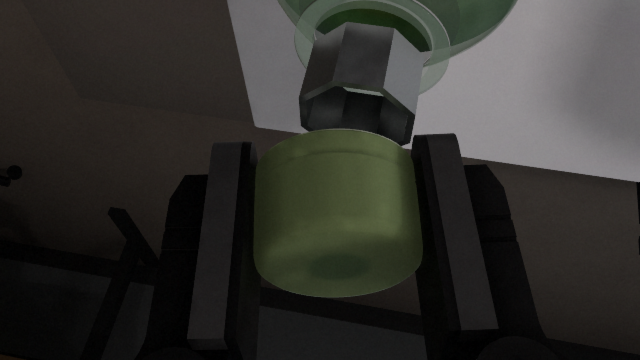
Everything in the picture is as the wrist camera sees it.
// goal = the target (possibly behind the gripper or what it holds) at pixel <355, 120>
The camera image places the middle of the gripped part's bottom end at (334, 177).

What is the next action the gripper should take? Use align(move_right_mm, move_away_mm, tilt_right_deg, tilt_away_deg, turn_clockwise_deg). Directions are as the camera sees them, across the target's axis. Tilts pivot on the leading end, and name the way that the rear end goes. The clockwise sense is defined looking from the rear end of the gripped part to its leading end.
align(1.6, 0.0, -13, 4, 0)
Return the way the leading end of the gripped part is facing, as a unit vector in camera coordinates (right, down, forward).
[-0.03, -0.84, 0.55]
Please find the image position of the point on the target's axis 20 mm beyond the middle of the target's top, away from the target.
(336, 210)
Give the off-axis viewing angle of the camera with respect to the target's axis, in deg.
54 degrees
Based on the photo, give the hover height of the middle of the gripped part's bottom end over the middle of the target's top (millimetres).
13.4 mm
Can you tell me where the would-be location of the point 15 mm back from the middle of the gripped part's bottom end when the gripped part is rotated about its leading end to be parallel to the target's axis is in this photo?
(318, 251)
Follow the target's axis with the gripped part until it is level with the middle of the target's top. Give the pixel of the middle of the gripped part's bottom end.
(347, 119)
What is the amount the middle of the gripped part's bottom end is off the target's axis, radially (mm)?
1.6 mm
